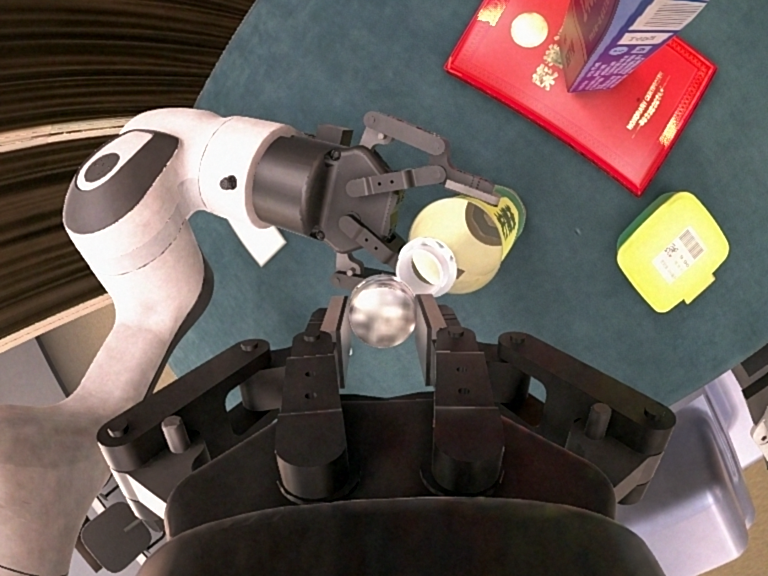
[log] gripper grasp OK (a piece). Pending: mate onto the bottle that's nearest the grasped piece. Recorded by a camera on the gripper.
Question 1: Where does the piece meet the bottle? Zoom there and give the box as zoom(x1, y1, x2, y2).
zoom(310, 230, 460, 380)
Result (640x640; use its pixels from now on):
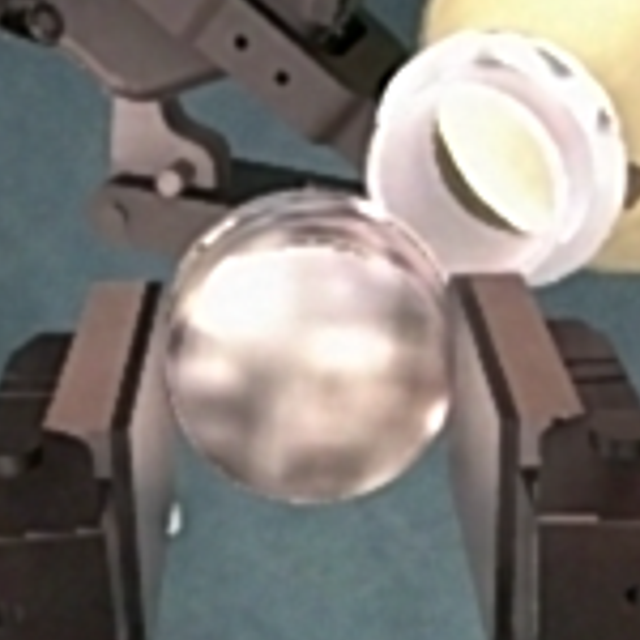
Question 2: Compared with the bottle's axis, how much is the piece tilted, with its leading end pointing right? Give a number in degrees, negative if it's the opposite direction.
-26
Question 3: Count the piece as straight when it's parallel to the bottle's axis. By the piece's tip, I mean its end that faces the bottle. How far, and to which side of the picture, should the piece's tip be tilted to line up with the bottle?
26° to the right
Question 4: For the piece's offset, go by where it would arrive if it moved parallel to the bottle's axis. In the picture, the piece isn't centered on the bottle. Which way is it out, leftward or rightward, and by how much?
Leftward, 2.7 mm
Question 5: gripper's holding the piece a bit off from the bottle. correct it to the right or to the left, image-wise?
to the right
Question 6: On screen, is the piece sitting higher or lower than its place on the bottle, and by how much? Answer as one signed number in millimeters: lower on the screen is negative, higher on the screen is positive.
-4.2 mm
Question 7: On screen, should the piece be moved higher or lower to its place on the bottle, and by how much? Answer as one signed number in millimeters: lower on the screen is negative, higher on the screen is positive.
+4.2 mm
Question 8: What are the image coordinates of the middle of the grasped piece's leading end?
(309,327)
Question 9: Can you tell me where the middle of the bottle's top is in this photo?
(464,187)
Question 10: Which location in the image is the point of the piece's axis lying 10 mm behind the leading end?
(310,364)
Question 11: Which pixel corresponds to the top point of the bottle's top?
(467,81)
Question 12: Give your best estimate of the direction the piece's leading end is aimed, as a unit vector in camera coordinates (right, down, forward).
[-0.01, -0.30, 0.96]
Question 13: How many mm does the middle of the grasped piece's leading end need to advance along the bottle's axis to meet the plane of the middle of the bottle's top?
35.1 mm
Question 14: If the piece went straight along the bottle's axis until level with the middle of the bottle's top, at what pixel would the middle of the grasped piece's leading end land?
(441,219)
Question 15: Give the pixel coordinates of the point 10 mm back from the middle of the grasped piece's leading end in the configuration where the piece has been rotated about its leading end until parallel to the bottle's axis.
(262,365)
